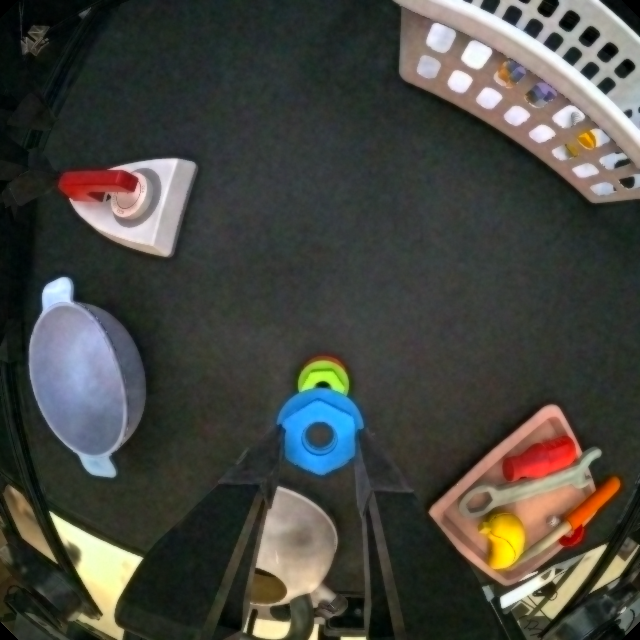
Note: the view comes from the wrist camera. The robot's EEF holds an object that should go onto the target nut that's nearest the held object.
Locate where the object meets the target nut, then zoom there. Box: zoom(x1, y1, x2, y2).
zoom(230, 300, 410, 480)
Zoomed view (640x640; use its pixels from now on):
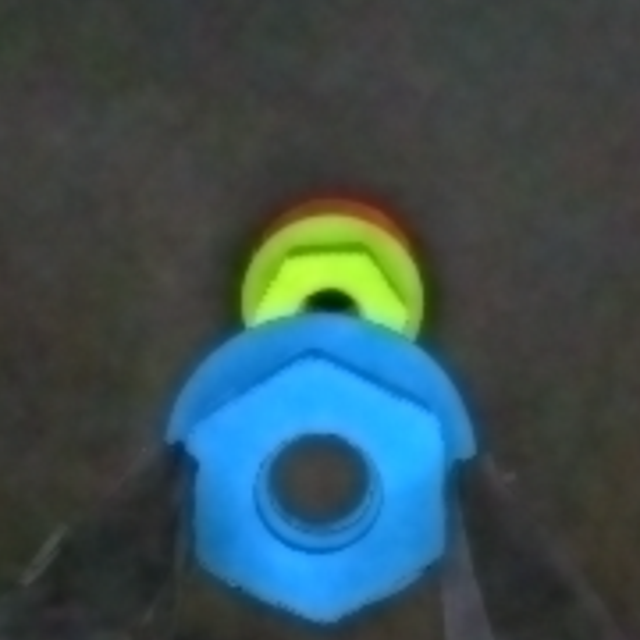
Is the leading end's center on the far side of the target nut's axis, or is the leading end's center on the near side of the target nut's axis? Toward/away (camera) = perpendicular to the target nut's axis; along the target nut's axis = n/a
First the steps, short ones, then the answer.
Leading end at (319, 463), target nut at (330, 322)
Gap along the axis ≈ 73.8 mm
Pushed straight on, it lands at (336, 290)
Its miss has a component of 32.6 px to the near side
Scale that way ≈ 5.42 px/mm
Offset = 32.6 / 5.42 = 6.0 mm
Answer: Near side
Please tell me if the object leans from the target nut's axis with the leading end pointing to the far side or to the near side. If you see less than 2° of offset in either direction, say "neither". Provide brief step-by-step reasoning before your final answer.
If it were straight, the object would be seen about 25° from end-on
It's seen about 13° from end-on
Its tail end leans 25 - 13 = 12° to the near side, so its leading end points to the far side
Answer: Far side
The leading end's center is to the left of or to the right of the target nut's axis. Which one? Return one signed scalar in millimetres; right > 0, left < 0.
+0.5
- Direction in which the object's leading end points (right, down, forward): [0.01, 0.13, 0.99]
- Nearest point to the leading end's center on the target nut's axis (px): (310, 511)
